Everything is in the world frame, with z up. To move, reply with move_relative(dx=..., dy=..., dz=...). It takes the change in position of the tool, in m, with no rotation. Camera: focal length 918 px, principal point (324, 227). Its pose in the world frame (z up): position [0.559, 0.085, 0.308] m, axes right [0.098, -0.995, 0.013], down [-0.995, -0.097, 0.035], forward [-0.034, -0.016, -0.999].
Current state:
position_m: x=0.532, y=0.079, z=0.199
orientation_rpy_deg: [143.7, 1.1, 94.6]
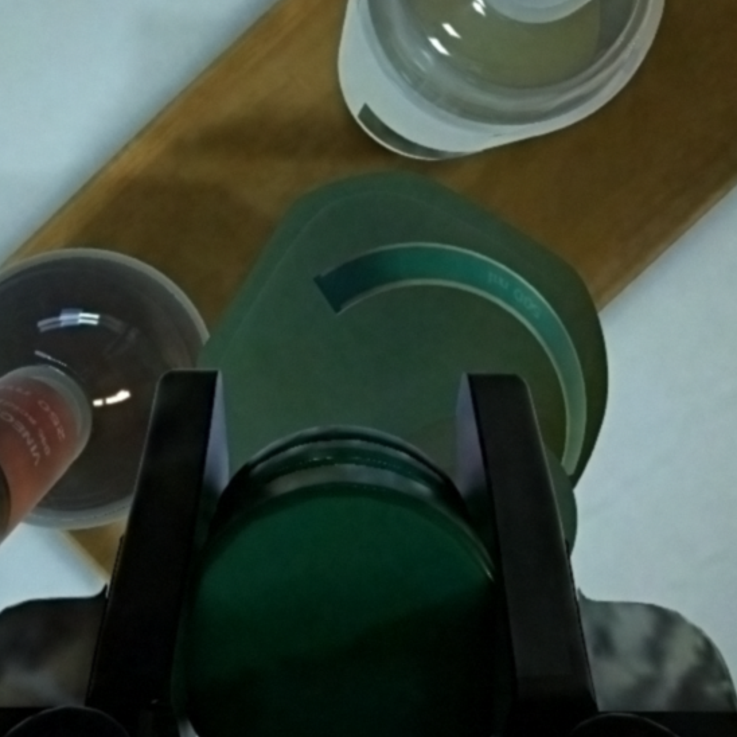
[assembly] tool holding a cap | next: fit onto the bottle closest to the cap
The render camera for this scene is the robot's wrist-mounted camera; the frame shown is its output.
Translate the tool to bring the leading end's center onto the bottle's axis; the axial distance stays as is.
move_relative(dx=0.004, dy=-0.015, dz=0.000)
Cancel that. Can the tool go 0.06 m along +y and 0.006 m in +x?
move_relative(dx=0.006, dy=0.060, dz=0.000)
